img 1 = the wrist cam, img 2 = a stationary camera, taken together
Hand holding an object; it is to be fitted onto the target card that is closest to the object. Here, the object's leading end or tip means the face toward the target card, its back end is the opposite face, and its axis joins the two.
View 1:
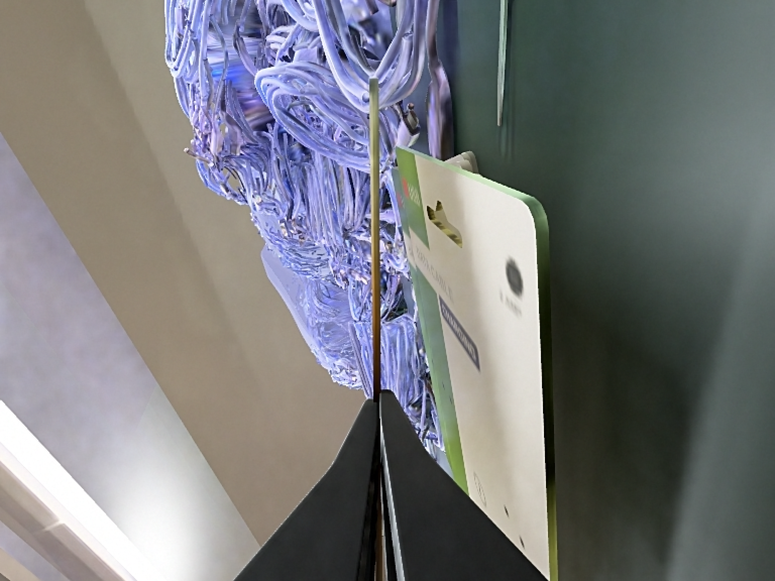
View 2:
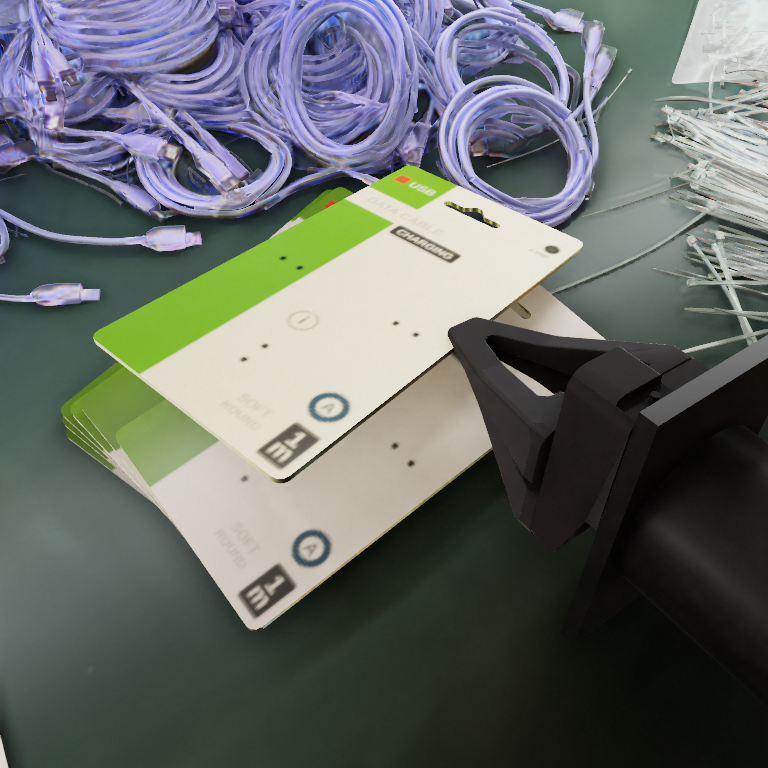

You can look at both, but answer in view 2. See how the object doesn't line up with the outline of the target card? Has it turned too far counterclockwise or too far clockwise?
counterclockwise
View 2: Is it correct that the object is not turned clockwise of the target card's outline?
Yes
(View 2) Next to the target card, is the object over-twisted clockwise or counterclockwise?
counterclockwise
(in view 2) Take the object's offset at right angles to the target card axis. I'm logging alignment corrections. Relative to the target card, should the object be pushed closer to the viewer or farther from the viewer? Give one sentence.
It should be pushed closer to the viewer.
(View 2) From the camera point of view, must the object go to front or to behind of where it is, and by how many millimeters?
To front, 31.4 mm
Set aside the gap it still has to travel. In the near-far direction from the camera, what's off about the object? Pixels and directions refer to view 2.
It's too far from the camera.
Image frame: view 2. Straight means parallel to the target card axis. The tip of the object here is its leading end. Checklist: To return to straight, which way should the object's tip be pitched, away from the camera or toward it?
The tip should be pitched 13.4° away from the camera.
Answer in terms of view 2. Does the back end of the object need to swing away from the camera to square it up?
No
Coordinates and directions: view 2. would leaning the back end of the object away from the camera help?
no
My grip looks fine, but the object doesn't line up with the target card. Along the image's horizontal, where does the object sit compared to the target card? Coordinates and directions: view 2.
To the left of it.
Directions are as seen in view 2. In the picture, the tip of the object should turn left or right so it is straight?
right
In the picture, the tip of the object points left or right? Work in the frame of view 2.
left
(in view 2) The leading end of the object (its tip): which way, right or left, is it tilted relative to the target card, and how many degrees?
Left, 4.4°
